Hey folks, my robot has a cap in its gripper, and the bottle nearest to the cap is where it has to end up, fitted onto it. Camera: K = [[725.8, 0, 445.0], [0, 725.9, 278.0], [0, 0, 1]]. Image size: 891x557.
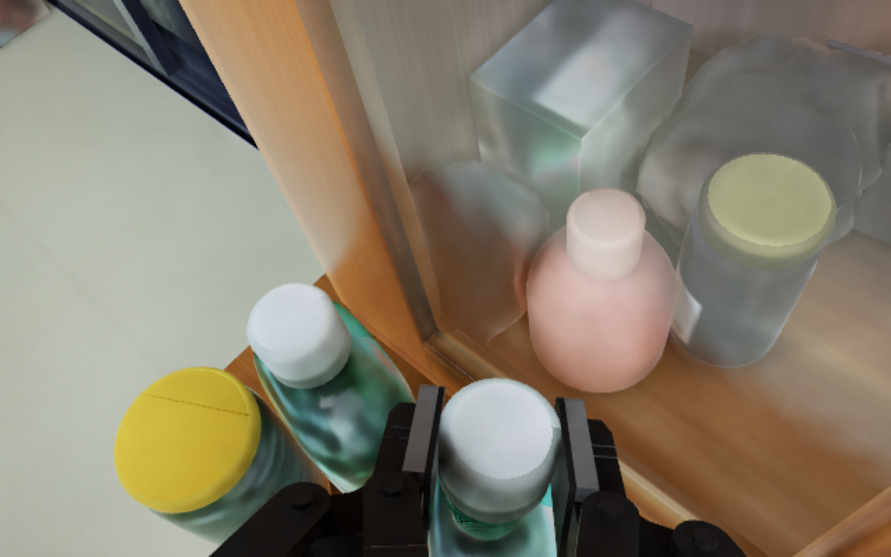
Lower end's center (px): (494, 465)
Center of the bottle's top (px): (480, 482)
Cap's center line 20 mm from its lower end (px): (499, 435)
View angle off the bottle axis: 16°
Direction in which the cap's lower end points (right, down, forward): [-0.02, 0.58, 0.81]
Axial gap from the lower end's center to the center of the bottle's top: 14.3 mm
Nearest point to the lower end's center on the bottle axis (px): (475, 468)
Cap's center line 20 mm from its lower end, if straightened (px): (487, 441)
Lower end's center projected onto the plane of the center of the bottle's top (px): (498, 480)
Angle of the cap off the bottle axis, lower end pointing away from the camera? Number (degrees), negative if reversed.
-2
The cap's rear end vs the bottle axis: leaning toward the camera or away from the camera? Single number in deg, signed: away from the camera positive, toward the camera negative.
2
